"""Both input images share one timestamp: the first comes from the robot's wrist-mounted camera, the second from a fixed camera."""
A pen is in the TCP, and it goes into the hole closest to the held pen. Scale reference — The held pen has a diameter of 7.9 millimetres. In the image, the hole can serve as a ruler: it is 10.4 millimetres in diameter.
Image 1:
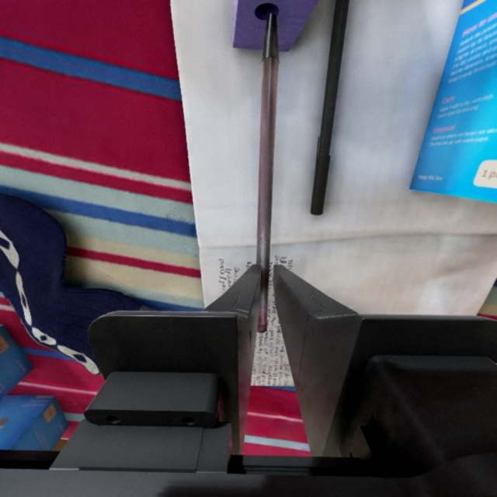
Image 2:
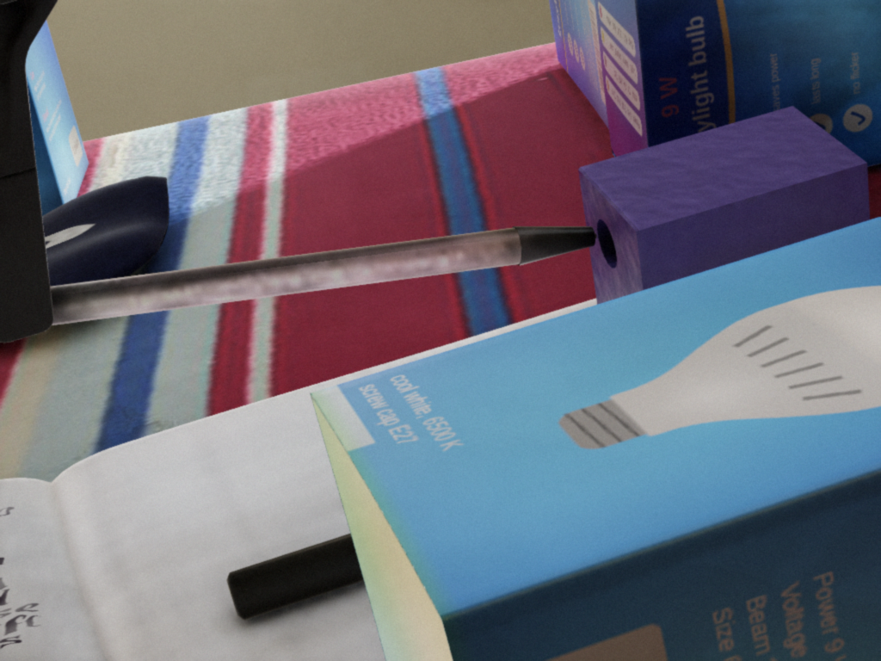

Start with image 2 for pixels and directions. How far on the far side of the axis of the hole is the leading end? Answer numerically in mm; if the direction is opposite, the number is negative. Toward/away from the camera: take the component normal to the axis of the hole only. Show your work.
Image 2: leading end at [596, 235], hole at [606, 244]
Image 1: leading end at [271, 14], hole at [266, 12]
Let g be the gap along the axis, d the offset away from image 2's camera, and s the offset downward in image 2
s ≈ -2.2 mm
In image 2 it looks 1.5 mm out along the axis: 0.96 g + 0.27 d = 1.5
In image 1 it looks 2.2 mm across the axis (right is positive): -0.95 d + 0.32 s = 2.2
Solving: g = 2.4 mm, d = -3.1 mm
So: -3.1
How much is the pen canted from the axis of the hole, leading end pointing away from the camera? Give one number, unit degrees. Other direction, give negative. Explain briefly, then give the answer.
If it were straight, the pen would be seen about 75° from end-on
It's seen about 72° from end-on
Its back end leans 75 - 72 = 3° towards the camera, so its leading end points away from the camera
So: 3
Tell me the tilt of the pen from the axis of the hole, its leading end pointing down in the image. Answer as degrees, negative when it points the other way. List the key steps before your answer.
Leading end at [596, 235]
50 mm back along its center line: [354, 266]
If it were straight, that would be at [361, 305]
The difference has a component of 38.4 px up in the image
At about 5.09 px/mm, that's 38.4 / 5.09 = 7.5 mm
Its back end leans asin(7.5 / 50) = 9° that way, so its leading end points down in the image
So: 9
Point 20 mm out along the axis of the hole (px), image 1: [265, 71]
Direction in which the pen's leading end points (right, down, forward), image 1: [0.02, -0.97, -0.23]
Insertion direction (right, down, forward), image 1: [0.00, -0.92, -0.38]
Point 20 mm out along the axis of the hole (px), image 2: [514, 271]
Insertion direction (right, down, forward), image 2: [0.94, -0.28, 0.16]
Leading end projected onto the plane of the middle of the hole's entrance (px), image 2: [607, 232]
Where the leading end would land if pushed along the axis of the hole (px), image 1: [272, 6]
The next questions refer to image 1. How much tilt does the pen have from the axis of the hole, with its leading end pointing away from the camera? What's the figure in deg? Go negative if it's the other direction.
9
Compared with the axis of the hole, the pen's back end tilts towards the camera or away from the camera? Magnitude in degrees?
9° towards
